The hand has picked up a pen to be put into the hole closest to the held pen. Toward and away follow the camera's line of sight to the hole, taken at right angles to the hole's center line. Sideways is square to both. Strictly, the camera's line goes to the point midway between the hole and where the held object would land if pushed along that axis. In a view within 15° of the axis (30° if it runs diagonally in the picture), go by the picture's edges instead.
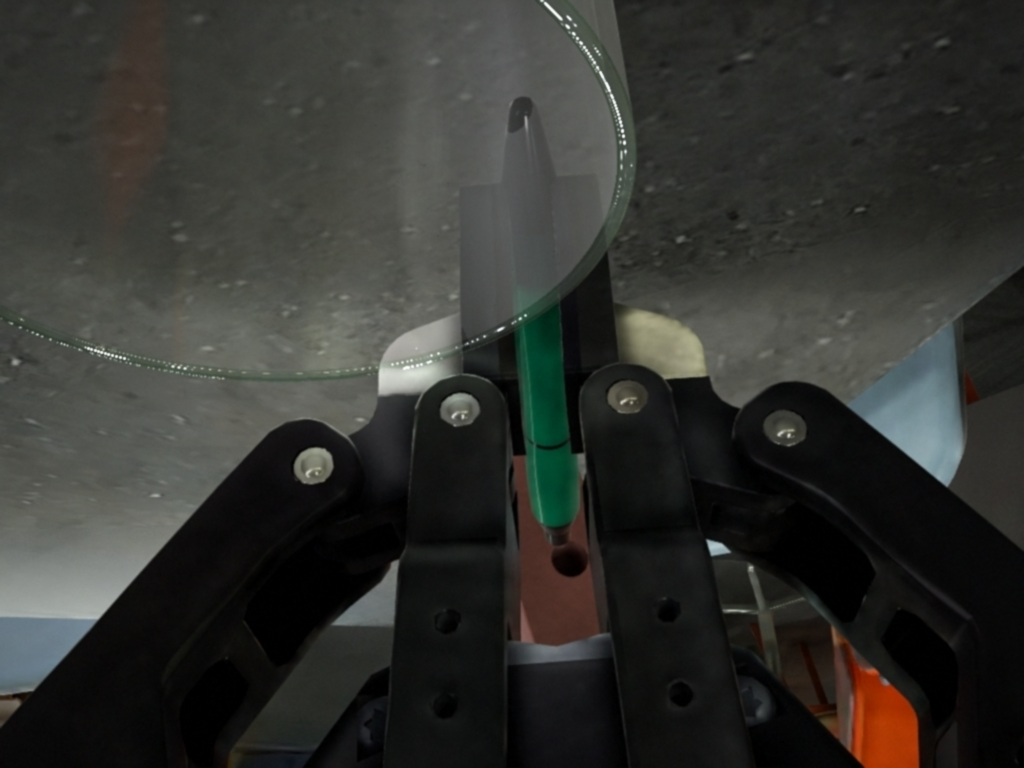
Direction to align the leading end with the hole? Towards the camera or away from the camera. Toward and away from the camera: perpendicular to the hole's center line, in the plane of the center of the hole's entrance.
away
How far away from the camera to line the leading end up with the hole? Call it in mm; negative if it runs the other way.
9
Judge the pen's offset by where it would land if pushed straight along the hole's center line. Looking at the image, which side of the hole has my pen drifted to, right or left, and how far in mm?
Left, 6 mm
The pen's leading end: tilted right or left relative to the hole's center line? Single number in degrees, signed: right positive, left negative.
12
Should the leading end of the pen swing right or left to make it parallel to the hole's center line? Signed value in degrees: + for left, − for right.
12
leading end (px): (557, 535)
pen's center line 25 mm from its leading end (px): (554, 490)
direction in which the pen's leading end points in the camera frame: [0.07, 0.55, 0.83]
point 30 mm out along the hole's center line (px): (589, 521)
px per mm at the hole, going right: 3.5
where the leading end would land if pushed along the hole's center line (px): (538, 576)
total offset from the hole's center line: 10 mm
